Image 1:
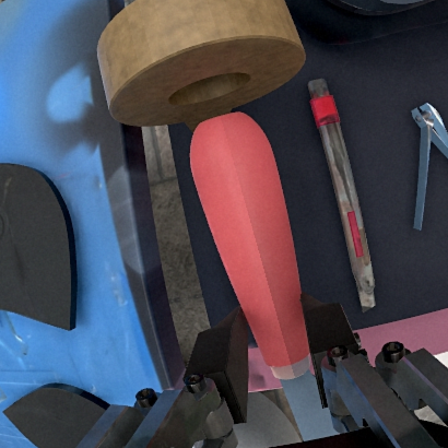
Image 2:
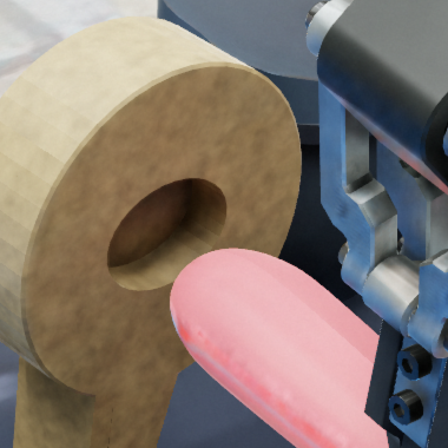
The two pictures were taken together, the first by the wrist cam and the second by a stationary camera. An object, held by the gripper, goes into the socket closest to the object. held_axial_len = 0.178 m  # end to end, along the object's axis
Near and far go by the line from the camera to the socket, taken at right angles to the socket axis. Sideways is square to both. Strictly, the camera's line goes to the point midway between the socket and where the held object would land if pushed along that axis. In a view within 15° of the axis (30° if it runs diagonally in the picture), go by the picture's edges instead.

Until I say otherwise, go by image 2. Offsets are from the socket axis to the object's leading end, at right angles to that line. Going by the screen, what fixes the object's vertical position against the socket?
Bring it higher

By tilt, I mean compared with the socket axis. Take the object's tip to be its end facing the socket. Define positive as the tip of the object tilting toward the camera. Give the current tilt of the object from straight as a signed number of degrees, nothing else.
3

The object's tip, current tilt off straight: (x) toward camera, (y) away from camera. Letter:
x

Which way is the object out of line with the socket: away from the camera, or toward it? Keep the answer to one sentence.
It is out of line away from the camera.

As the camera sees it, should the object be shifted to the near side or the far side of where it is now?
the near side

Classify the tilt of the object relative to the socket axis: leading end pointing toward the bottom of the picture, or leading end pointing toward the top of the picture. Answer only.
Up

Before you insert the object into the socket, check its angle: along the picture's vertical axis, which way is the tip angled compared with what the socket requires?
Up
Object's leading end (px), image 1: (219, 117)
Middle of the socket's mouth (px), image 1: (209, 89)
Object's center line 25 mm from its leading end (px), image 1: (238, 180)
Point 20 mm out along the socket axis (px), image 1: (224, 139)
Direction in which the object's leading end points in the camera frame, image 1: [-0.29, -0.94, -0.18]
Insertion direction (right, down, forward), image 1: [-0.29, -0.95, -0.10]
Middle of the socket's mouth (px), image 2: (167, 234)
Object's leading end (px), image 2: (201, 277)
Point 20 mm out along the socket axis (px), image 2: (235, 278)
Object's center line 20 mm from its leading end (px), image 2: (269, 329)
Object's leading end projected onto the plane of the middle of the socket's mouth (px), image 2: (167, 254)
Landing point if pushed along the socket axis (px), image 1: (211, 92)
